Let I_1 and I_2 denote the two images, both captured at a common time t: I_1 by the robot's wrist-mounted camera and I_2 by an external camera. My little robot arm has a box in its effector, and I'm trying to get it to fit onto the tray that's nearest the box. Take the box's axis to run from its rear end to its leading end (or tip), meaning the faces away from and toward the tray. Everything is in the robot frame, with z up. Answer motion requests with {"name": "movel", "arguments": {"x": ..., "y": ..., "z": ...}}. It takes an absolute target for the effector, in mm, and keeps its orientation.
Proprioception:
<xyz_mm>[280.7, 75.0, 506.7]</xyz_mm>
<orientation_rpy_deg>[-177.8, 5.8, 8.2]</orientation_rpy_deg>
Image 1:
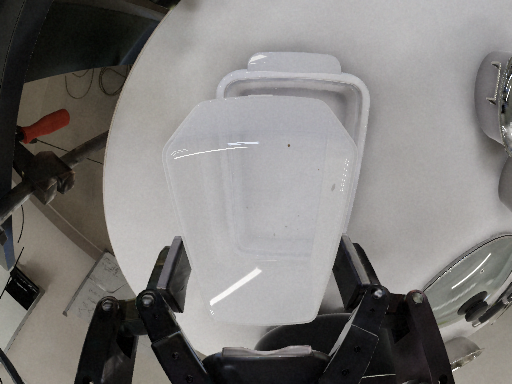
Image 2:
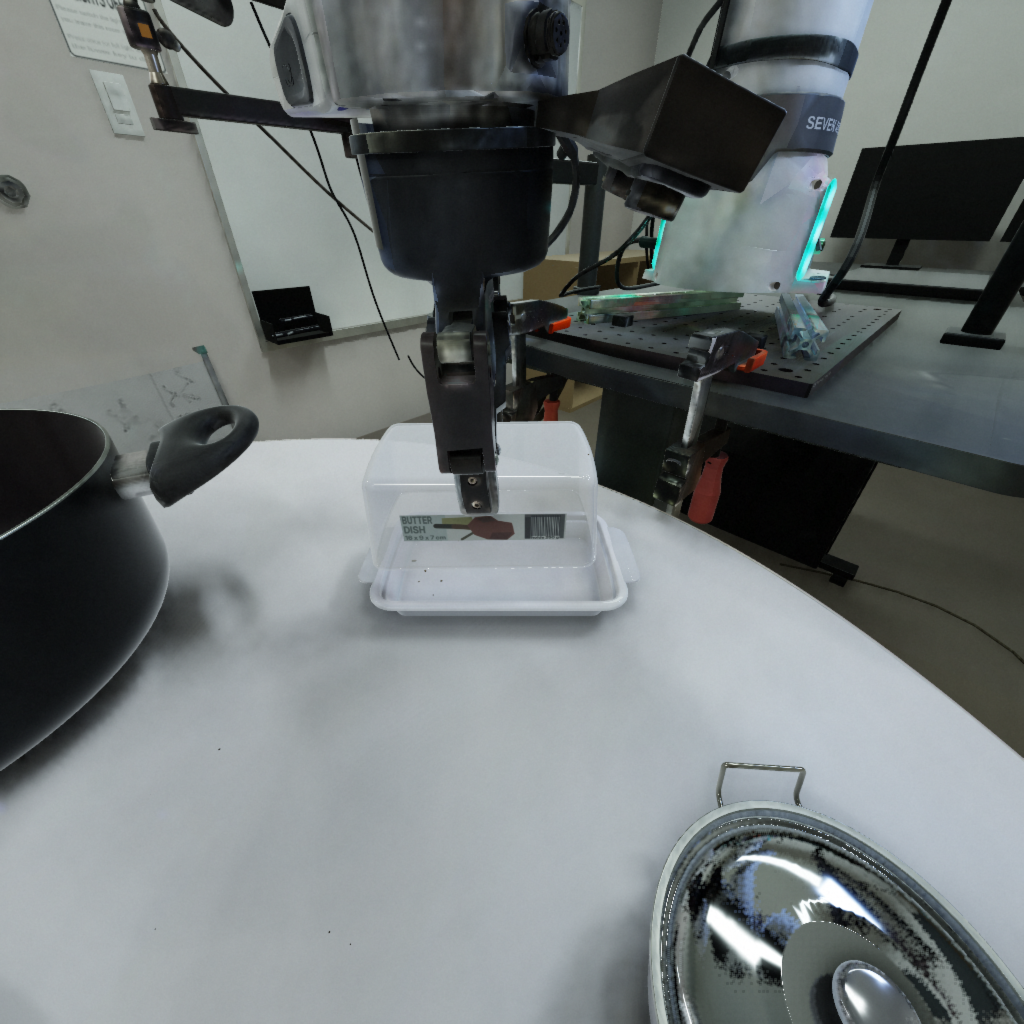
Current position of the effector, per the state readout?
[280.7, 75.0, 506.7]
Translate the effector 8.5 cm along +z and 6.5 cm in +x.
{"name": "movel", "arguments": {"x": 345.7, "y": 75.0, "z": 591.7}}
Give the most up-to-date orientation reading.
[-177.8, 5.8, 8.2]
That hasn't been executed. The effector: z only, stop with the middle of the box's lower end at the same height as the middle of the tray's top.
{"name": "movel", "arguments": {"x": 280.7, "y": 75.0, "z": 499.2}}
